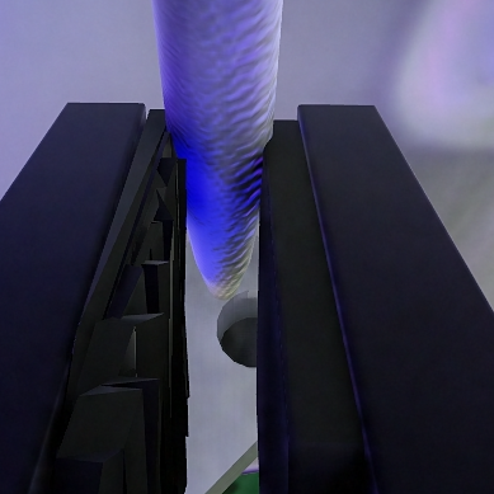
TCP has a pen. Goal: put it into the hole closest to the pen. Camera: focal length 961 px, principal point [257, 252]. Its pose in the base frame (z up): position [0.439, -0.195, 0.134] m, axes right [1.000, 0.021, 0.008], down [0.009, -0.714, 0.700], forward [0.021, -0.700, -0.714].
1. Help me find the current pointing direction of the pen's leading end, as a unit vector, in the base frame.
[-0.01, -0.92, -0.38]
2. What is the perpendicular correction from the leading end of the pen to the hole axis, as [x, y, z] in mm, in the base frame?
[3.7, -1.9, 3.2]
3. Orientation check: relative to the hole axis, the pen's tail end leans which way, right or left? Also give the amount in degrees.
0°
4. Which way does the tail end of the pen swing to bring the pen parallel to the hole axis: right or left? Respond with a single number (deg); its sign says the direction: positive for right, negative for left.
0
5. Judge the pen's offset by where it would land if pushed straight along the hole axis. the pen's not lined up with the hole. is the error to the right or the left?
to the left
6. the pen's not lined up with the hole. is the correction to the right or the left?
to the right
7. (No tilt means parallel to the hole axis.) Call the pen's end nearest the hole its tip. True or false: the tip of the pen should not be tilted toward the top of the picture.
False
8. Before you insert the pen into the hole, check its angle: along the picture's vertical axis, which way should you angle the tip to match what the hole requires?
Up
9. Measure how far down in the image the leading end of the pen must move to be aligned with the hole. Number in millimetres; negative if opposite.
+4
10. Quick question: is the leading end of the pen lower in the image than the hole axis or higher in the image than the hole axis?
Higher
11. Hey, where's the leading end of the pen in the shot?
[223, 288]
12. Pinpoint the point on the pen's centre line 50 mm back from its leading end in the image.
[219, 3]
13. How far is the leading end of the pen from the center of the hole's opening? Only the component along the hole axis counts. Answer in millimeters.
Unclear when looking along the axis: roughly 0 to 10 mm. A look from the side would help.
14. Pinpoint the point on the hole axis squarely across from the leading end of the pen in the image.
[256, 321]
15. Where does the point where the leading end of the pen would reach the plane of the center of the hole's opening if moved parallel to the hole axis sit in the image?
[223, 296]
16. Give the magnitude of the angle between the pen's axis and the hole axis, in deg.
8°
